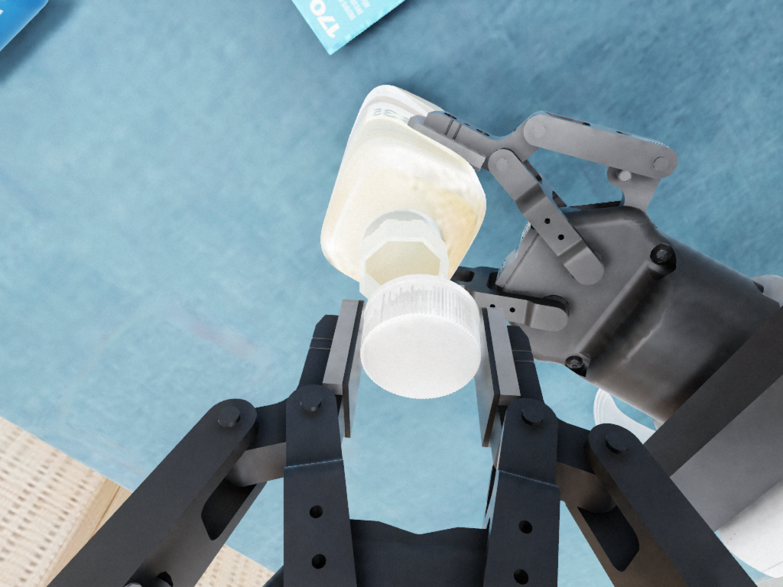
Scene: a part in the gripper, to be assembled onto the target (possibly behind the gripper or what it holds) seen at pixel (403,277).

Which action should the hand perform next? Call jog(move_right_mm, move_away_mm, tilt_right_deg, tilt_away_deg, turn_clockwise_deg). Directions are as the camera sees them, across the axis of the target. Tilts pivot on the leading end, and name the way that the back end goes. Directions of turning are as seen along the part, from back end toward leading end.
jog(-5.2, -9.2, 4, -7, 0)
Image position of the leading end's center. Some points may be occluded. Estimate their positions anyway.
x=421, y=320
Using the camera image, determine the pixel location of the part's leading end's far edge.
x=423, y=361
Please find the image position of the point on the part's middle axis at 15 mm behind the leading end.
x=420, y=354
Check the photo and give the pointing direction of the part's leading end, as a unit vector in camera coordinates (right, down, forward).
[0.07, -0.62, 0.78]
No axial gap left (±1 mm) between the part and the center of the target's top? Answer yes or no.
no
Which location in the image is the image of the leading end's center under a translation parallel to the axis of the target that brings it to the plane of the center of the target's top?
x=419, y=300
